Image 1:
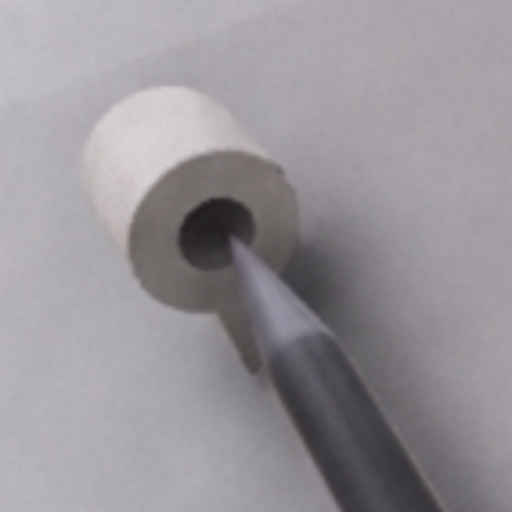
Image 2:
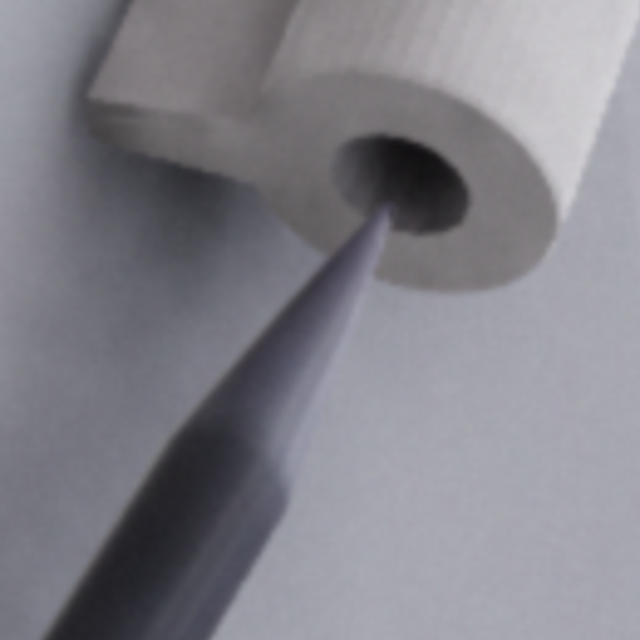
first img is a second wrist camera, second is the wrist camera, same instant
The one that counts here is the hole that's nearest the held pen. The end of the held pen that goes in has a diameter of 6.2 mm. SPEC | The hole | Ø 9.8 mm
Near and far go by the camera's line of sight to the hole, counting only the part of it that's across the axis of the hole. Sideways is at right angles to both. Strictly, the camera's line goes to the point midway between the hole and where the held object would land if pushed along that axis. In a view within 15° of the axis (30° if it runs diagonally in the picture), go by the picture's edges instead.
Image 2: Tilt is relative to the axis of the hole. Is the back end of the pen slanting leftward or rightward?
It slants leftward.
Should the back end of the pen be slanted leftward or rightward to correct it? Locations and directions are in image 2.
It should be slanted rightward.
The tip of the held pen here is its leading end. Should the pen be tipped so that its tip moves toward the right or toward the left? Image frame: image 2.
Its tip should move toward the left.
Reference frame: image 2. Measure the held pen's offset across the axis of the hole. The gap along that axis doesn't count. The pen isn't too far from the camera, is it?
Yes, it is.
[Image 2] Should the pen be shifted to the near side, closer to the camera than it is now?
Yes
